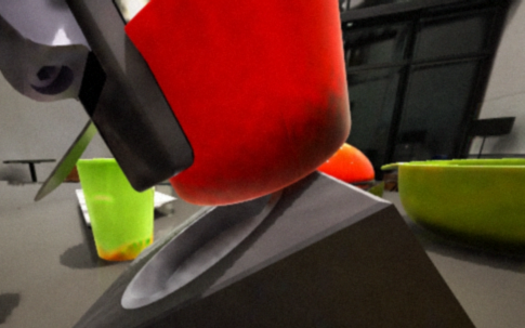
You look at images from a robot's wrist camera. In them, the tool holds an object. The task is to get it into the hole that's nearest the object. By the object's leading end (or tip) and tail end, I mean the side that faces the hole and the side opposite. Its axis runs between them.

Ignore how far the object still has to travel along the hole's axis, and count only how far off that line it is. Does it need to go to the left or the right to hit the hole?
left
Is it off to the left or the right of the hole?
right
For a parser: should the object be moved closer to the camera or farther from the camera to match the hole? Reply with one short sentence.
It should be moved closer to the camera.
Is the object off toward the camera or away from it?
away
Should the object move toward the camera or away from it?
toward
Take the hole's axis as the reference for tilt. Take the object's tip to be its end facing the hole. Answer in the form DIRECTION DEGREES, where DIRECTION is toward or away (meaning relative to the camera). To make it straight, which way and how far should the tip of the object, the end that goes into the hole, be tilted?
toward 19
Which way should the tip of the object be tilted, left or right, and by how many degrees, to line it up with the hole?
Right, 10 degrees
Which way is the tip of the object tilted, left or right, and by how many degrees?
Left, 10 degrees
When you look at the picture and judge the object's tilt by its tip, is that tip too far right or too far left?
The tip is too far left.
